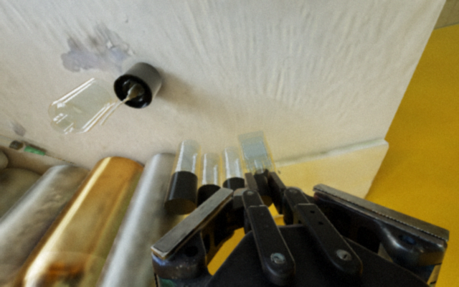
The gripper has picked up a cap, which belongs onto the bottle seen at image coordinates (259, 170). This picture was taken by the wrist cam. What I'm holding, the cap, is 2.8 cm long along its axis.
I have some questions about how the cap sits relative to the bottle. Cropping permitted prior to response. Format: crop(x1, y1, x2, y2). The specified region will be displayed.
crop(190, 140, 290, 240)
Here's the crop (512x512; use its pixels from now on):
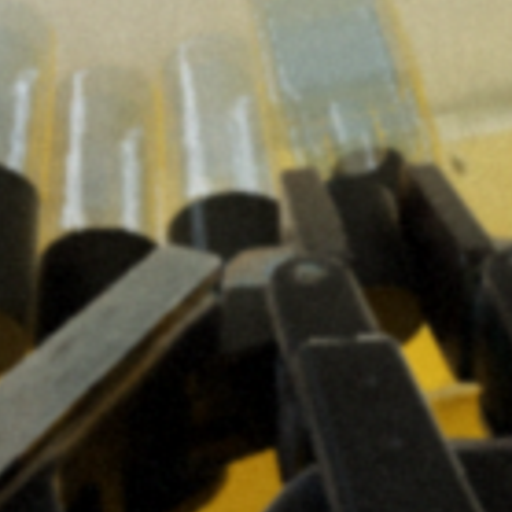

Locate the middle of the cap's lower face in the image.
(345, 210)

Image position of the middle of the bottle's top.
(358, 156)

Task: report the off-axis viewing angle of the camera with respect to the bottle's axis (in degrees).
50°

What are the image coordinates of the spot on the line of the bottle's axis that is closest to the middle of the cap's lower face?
(376, 222)

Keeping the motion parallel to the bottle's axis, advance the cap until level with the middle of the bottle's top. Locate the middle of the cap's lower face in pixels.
(329, 144)

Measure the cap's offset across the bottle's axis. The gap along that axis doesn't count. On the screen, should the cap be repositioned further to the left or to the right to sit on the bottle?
It should be repositioned further to the right.

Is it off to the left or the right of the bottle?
left

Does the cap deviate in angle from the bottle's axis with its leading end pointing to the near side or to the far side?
Far side

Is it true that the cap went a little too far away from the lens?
No

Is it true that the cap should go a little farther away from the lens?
Yes
